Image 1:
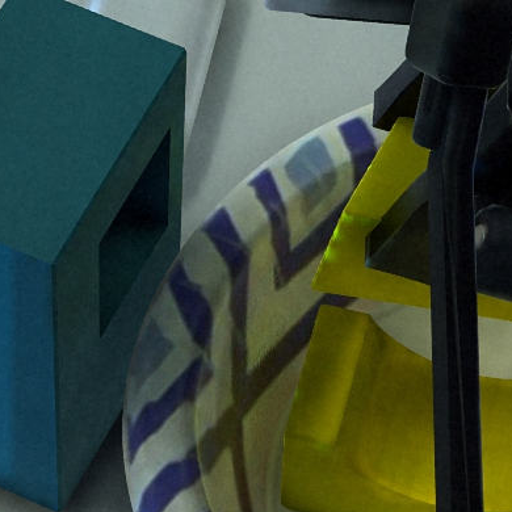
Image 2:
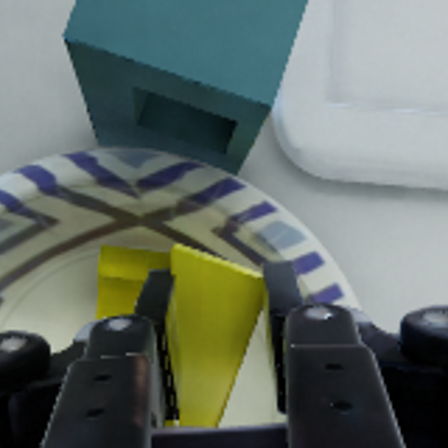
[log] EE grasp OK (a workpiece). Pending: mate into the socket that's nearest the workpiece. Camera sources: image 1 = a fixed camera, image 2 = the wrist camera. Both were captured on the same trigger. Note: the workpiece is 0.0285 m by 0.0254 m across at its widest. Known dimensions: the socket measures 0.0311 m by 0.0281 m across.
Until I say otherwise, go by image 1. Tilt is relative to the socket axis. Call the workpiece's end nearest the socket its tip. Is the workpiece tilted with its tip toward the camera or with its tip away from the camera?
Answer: It's tilted 7.9° with its tip toward the camera.
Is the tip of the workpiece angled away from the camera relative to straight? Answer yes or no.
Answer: no
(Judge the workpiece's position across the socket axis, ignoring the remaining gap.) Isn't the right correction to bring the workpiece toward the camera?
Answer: Yes
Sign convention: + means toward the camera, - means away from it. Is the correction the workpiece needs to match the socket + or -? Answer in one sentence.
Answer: The correction is +.
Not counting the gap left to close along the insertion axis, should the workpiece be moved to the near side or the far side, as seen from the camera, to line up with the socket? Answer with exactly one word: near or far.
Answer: near
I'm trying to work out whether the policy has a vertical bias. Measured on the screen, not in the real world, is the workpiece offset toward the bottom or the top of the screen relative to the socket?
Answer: Top
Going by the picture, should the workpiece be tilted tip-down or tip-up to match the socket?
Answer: tip-down
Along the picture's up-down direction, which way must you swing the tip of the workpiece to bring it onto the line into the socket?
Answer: Downward
